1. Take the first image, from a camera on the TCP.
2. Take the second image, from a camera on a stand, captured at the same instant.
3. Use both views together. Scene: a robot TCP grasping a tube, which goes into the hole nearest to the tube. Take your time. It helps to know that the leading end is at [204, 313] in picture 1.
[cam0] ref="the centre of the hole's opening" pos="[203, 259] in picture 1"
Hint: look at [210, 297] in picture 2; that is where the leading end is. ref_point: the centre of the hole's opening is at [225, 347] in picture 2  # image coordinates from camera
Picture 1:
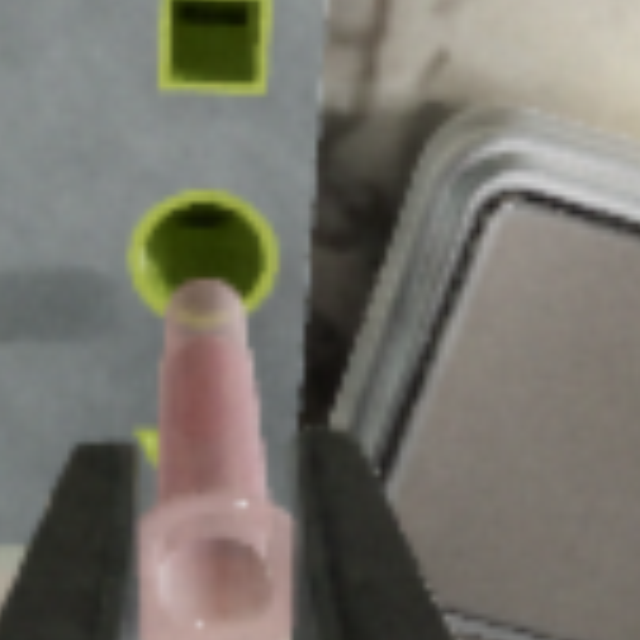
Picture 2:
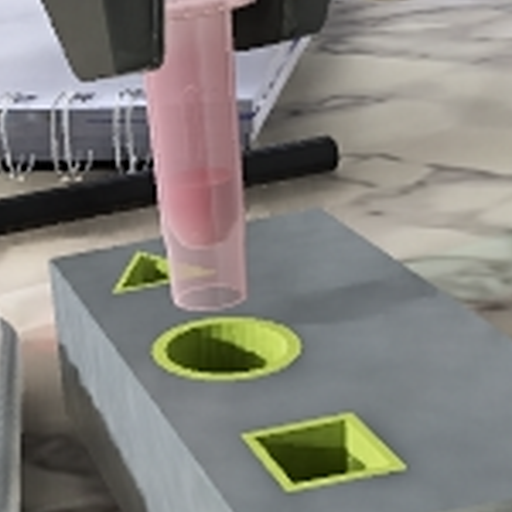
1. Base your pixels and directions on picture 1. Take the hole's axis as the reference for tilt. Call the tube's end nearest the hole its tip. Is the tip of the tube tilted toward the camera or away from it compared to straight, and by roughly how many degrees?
Toward the camera, 4.0°

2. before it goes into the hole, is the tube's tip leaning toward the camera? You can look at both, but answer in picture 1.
yes

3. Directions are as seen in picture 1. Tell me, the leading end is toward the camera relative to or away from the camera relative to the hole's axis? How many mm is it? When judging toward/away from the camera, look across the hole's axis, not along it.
away, 3.3 mm

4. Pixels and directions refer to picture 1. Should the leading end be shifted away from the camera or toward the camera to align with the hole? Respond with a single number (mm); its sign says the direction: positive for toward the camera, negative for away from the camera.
3.3
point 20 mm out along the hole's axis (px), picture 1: [207, 377]
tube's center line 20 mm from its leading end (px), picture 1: [210, 460]
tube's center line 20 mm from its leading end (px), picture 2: [193, 117]
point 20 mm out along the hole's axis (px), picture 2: [214, 170]
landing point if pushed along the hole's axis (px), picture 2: [212, 335]
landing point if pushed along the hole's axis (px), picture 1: [203, 288]

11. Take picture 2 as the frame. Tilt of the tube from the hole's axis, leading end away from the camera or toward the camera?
toward
